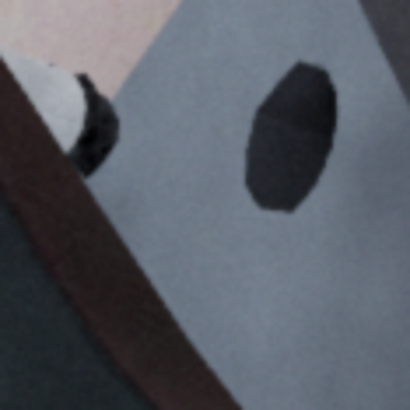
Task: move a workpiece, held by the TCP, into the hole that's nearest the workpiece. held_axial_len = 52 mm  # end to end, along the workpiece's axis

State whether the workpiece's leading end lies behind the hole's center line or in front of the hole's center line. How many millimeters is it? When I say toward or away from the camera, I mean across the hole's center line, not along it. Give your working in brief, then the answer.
Leading end at [105, 137], hole at [292, 136]
Gap along the axis ≈ 16.0 mm
Pushed straight in, it lands at [297, 201]
Its miss has a component of 25.0 px toward the viewer
Scale that way ≈ 7.76 px/mm
Offset = 25.0 / 7.76 = 3.2 mm
So: in front, 3.2 mm
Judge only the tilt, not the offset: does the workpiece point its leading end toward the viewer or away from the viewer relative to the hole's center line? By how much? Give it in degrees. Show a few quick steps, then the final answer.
If it were straight, the workpiece would be seen about 62° from end-on
It's seen about 46° from end-on
Its tail end leans 62 - 46 = 16° toward the viewer, so its leading end points away from the viewer
So: away, 16°
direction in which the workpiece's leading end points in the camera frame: [0.74, 0.28, 0.61]
